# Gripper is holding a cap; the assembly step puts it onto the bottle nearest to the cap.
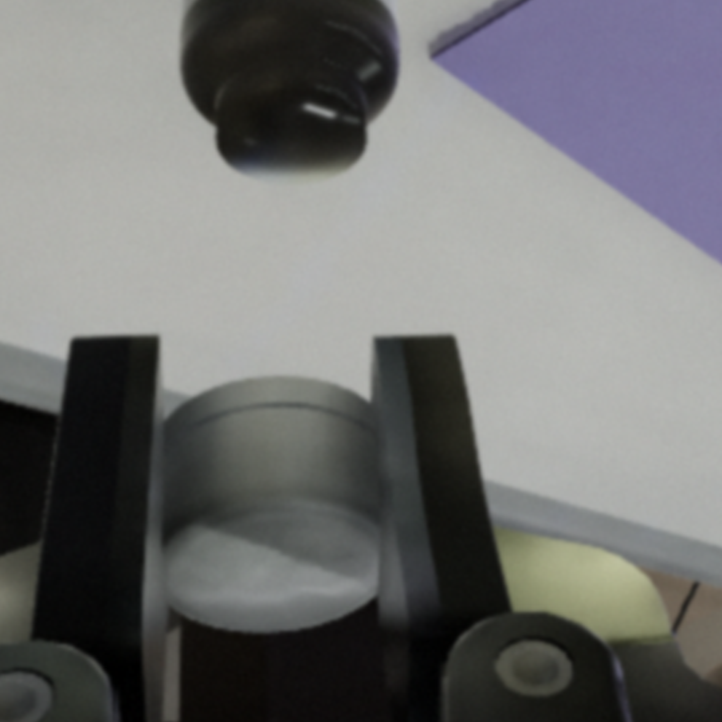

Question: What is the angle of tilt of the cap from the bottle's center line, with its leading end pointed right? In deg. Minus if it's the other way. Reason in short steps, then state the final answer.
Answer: Leading end at [273, 446]
10 mm back along its center line: [275, 538]
If it were straight, that would be at [273, 547]
The difference has a component of 1.9 px right
At about 11.55 px/mm, that's 1.9 / 11.55 = 0.2 mm
Its tail end leans asin(0.2 / 10) = 1° that way, so its leading end points left
=> -1
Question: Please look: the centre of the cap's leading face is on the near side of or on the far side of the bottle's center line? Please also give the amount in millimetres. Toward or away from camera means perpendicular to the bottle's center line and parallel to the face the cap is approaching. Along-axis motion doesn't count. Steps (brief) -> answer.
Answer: Leading end at [273, 446], bottle at [292, 141]
Gap along the axis ≈ 38.1 mm
Pushed straight on, it lands at [271, 119]
Its miss has a component of 21.5 px to the near side
Scale that way ≈ 5.72 px/mm
Offset = 21.5 / 5.72 = 3.8 mm
=> Near side, 3.8 mm
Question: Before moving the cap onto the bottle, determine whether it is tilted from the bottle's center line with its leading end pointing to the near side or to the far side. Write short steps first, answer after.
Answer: If it were straight, the cap would be seen about 63° from end-on
It's seen about 53° from end-on
Its tail end leans 63 - 53 = 10° to the near side, so its leading end points to the far side
=> Far side
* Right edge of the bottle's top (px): [367, 141]
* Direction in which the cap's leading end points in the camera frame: [-0.16, -0.70, 0.69]
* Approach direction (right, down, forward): [-0.12, -0.82, 0.57]
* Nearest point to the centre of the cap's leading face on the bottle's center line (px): [296, 463]
